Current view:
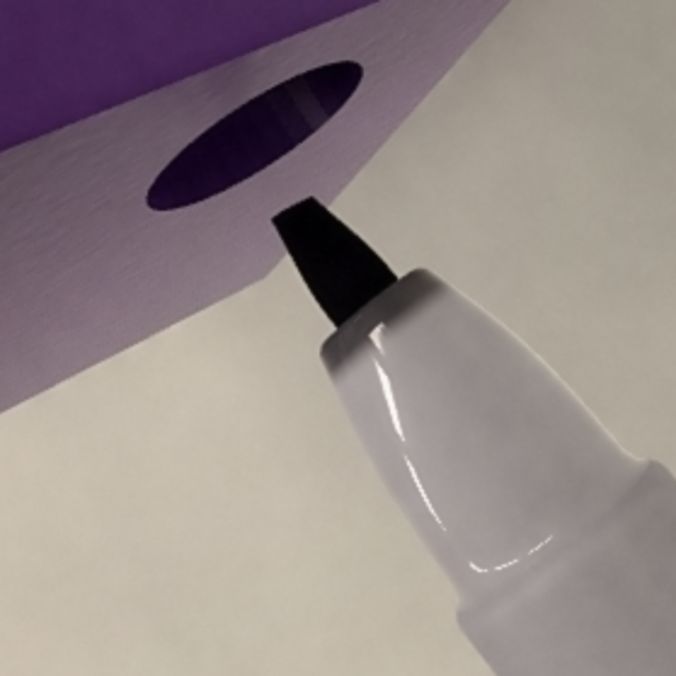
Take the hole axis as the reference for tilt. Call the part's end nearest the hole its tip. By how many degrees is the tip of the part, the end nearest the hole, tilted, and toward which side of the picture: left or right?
6° to the left
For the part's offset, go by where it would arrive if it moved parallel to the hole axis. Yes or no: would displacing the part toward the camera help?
No
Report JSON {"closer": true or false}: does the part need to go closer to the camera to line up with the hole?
{"closer": false}
